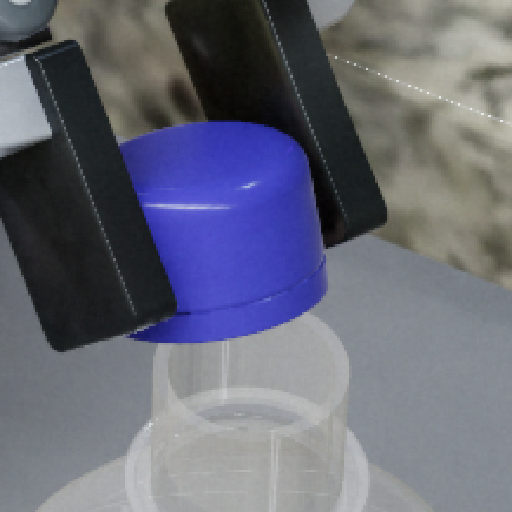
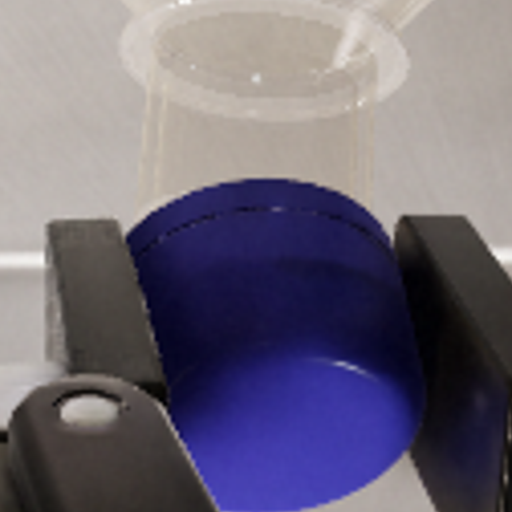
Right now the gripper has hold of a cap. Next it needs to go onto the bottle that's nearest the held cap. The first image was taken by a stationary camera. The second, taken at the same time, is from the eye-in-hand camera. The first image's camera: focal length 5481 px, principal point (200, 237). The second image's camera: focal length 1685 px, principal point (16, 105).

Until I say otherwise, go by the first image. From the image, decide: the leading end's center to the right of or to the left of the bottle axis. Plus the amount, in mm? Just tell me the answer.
5.2 mm left

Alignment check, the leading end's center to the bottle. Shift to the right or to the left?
right

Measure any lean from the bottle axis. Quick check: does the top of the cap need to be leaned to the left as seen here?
No.

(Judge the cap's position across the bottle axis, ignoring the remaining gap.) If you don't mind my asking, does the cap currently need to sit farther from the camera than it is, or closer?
closer

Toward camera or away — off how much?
4.7 mm away from the camera.

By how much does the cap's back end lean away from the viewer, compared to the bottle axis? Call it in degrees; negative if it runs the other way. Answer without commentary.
24

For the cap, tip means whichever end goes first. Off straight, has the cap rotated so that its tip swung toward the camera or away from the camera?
Toward the camera

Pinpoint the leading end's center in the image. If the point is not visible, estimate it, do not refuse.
(213, 298)

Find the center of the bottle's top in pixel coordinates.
(251, 368)

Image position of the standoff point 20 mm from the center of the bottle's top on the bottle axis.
(255, 259)

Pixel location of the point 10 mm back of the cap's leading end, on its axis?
(202, 226)

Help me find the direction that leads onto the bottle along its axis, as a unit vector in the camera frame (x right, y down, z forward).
[-0.02, 0.70, 0.71]

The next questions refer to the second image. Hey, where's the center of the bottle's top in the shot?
(250, 233)

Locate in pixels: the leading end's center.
(247, 281)

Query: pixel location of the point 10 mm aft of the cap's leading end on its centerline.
(261, 357)

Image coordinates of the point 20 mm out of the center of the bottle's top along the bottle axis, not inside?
(237, 416)

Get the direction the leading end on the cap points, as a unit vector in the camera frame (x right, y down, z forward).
[-0.04, -0.67, 0.74]

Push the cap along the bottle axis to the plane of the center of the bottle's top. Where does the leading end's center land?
(252, 209)

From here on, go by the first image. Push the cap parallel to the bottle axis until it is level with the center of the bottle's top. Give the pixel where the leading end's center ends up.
(211, 340)
